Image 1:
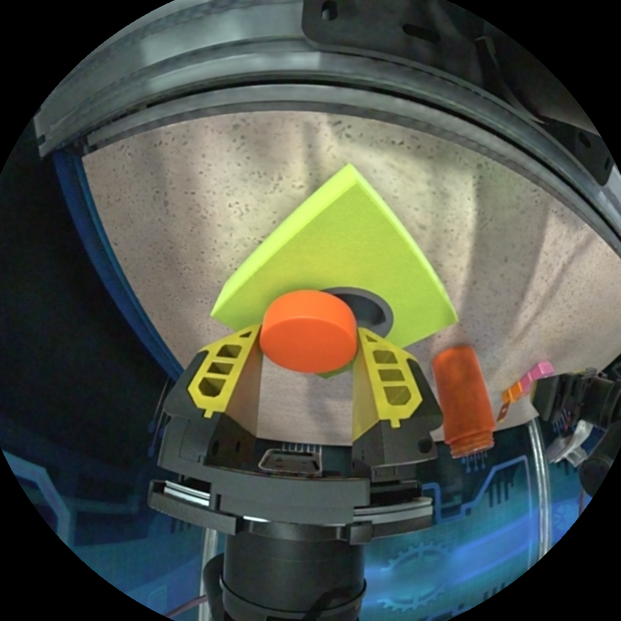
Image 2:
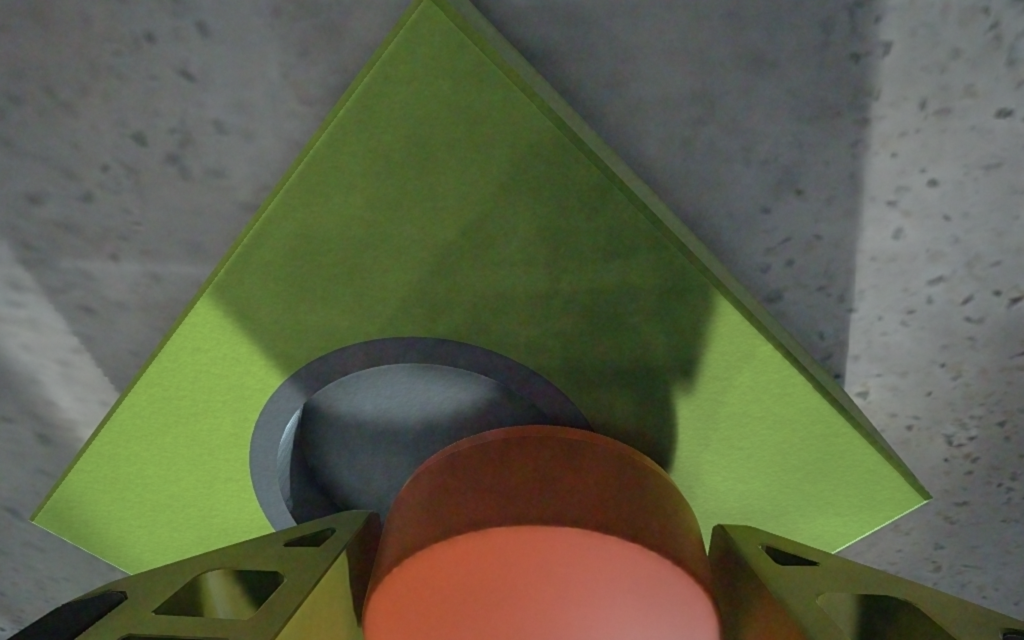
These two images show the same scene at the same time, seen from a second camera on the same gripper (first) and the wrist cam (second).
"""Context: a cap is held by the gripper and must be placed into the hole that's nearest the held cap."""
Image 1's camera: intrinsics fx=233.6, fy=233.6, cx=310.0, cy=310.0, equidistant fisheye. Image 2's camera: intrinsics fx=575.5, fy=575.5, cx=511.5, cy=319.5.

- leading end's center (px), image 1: [310, 323]
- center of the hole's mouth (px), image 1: [342, 325]
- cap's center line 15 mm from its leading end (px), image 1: [308, 345]
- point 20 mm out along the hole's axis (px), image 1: [343, 353]
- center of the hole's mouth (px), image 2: [429, 492]
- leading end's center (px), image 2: [540, 541]
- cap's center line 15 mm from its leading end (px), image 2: [539, 626]
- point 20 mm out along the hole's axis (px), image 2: [405, 596]
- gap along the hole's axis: 5 mm
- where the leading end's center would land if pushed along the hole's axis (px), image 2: [540, 519]
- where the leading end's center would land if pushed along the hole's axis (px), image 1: [310, 317]
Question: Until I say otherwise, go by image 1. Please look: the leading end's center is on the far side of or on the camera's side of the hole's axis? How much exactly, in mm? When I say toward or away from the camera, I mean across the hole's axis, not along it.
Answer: camera's side, 7 mm
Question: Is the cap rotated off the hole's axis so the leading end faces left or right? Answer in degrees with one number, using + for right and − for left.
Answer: -0.7
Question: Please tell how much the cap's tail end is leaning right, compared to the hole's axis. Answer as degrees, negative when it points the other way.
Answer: 0.7
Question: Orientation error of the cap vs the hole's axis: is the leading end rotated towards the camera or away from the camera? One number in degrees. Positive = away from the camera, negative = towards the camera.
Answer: 1.4
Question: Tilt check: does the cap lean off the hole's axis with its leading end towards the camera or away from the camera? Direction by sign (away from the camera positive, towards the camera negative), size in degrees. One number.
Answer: 1.4
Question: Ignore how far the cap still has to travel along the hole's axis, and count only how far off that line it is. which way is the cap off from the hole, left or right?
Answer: left
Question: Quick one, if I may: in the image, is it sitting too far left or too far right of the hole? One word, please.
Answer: left
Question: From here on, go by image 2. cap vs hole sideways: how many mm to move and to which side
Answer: 20 mm, left
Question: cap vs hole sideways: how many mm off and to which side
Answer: 20 mm, right
